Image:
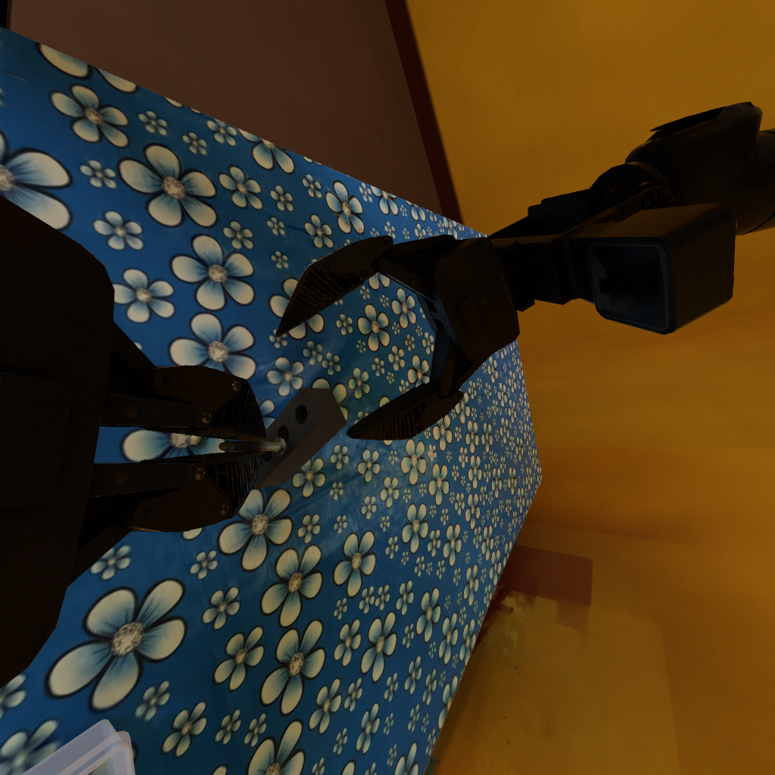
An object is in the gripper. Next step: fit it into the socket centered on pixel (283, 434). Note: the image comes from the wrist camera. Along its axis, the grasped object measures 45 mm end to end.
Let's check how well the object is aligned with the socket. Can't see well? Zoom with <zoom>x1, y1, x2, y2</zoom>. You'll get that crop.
<zoom>210, 400, 320, 510</zoom>
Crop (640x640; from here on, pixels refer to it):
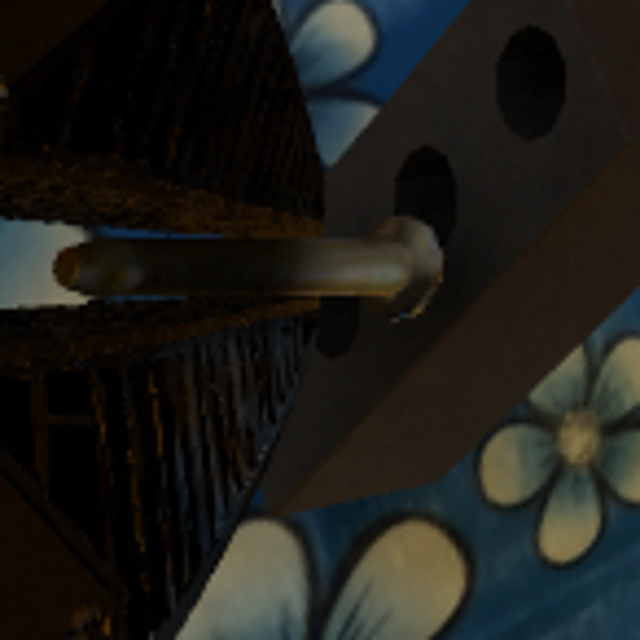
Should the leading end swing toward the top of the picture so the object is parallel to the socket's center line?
yes
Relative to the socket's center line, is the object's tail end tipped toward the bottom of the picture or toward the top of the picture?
up
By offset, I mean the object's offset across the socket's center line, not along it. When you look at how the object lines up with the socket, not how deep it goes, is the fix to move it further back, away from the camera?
Yes
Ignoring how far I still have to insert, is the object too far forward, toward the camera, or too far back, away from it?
It's too far forward.
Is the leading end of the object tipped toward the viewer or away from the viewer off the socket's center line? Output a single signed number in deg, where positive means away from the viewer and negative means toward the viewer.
14
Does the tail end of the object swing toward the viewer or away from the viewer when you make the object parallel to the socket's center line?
away
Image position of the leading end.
(415, 267)
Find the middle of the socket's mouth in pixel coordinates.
(425, 200)
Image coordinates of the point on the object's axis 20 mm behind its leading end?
(278, 267)
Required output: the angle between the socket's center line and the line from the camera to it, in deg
56°
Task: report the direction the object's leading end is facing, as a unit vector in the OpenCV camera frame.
[0.42, 0.16, 0.89]
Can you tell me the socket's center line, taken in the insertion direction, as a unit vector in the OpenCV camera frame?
[0.62, 0.05, 0.78]
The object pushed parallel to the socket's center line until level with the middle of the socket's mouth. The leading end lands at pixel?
(465, 261)
